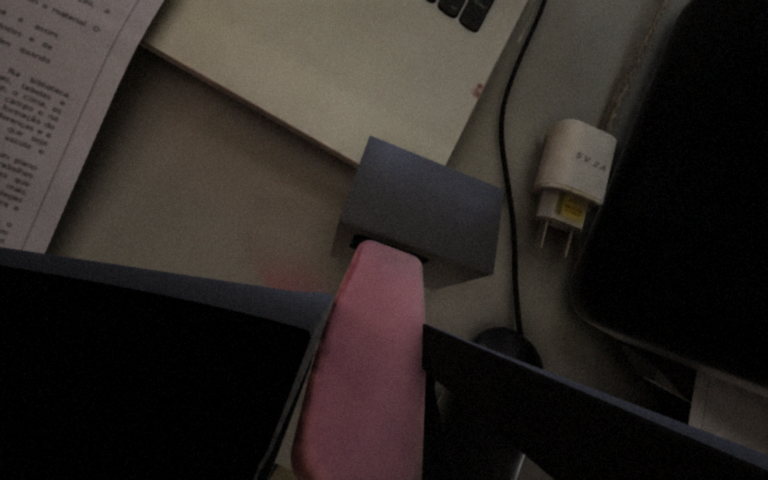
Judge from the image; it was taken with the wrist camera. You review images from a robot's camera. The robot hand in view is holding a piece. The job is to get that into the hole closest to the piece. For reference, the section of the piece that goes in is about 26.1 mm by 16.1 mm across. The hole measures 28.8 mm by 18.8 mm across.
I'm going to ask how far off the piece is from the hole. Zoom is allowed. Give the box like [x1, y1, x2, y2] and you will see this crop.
[200, 50, 630, 480]
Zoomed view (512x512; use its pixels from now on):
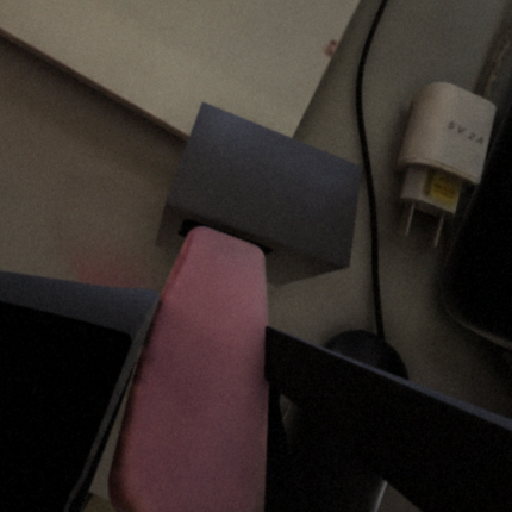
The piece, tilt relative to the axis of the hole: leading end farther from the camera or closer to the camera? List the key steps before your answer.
If it were straight, the piece would be seen about 74° from end-on
It's seen about 49° from end-on
Its tail end leans 74 - 49 = 25° closer to the camera, so its leading end points farther from the camera
Final answer: Farther
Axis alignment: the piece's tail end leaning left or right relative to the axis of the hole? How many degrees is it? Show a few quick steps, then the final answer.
Leading end at (220, 249)
50 mm back along its center line: (186, 452)
If it were straight, that would be at (165, 442)
The difference has a component of 19.7 px right
At about 4.73 px/mm, that's 19.7 / 4.73 = 4.2 mm
Its tail end leans asin(4.2 / 50) = 5° that way, so its leading end points left
Final answer: Right, 5°
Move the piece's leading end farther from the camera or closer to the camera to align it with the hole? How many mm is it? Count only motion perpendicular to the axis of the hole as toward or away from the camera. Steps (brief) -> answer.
Leading end at (220, 249), hole at (223, 241)
Gap along the axis ≈ 4.8 mm
Pushed straight in, it lands at (224, 234)
Its miss has a component of 7.4 px closer to the camera
Scale that way ≈ 1.02 px/mm
Offset = 7.4 / 1.02 = 7.3 mm
Final answer: Farther, 7.3 mm
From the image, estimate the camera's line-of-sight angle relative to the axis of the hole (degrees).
72°
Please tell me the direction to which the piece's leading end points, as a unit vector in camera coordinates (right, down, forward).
[0.13, -0.69, 0.71]
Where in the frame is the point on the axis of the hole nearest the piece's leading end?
(219, 255)
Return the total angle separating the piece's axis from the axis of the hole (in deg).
25°
